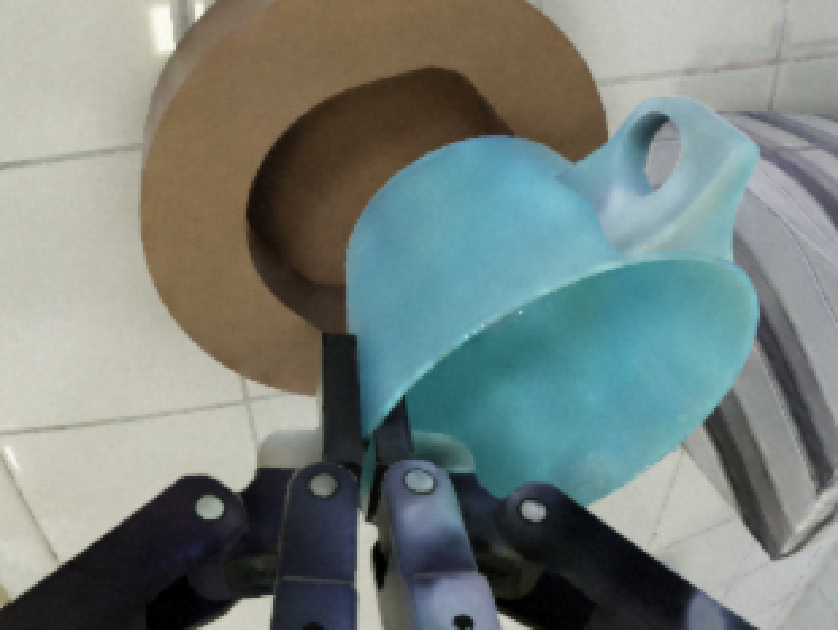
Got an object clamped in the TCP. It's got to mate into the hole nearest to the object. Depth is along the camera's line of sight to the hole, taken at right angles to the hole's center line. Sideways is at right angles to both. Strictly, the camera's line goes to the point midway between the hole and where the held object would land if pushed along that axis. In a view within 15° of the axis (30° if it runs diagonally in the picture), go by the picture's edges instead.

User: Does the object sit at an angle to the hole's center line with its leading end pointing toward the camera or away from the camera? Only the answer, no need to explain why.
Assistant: Toward
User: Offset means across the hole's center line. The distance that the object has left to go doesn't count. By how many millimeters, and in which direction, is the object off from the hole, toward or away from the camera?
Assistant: 9.0 mm away from the camera
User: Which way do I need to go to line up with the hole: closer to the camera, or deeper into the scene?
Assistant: Closer to the camera.
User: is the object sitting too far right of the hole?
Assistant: yes
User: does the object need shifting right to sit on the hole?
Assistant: no
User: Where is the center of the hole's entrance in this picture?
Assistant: (392, 215)
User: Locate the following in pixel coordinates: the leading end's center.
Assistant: (464, 237)
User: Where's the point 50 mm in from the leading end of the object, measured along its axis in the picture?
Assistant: (544, 373)
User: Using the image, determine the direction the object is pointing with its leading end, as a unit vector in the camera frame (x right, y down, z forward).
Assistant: [-0.31, -0.53, 0.79]
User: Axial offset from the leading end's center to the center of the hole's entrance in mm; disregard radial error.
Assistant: 13.9 mm
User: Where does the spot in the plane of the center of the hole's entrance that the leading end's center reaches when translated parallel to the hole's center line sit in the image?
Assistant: (447, 212)
